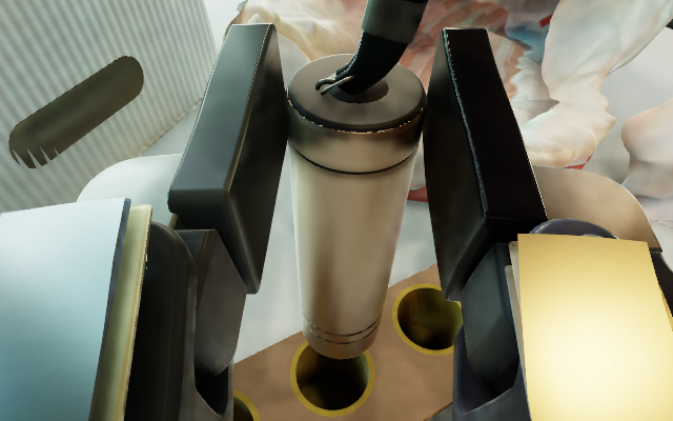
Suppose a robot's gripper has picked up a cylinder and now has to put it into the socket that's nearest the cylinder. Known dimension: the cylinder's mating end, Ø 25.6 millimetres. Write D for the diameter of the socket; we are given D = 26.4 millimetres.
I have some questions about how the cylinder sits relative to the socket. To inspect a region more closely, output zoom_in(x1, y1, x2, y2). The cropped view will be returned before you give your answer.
zoom_in(130, 11, 540, 421)
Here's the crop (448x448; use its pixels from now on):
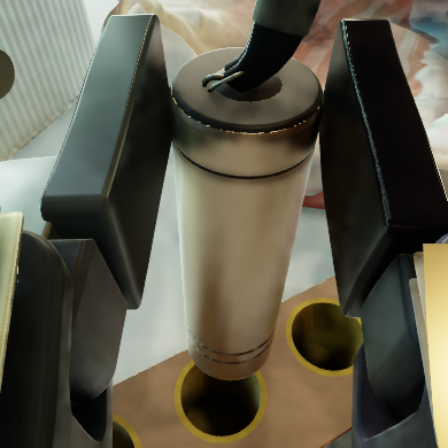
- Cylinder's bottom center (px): (229, 340)
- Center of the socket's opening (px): (220, 393)
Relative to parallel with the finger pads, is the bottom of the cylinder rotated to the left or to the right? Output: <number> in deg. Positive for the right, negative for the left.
-2
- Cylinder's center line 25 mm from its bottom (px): (232, 295)
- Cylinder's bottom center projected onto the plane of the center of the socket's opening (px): (227, 368)
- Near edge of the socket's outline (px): (218, 436)
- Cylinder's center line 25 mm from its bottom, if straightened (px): (232, 298)
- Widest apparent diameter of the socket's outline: 81 px
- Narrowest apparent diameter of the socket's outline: 80 px
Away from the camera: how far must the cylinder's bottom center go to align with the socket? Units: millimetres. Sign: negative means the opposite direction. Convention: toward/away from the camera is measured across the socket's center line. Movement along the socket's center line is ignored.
-8
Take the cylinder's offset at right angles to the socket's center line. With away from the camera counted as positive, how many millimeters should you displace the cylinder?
-8 mm
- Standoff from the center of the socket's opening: 22 mm
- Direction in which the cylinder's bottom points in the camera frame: [-0.03, 0.67, 0.74]
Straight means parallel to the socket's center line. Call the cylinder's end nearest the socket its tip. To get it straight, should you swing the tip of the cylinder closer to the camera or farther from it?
farther
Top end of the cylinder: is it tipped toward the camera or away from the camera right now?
away
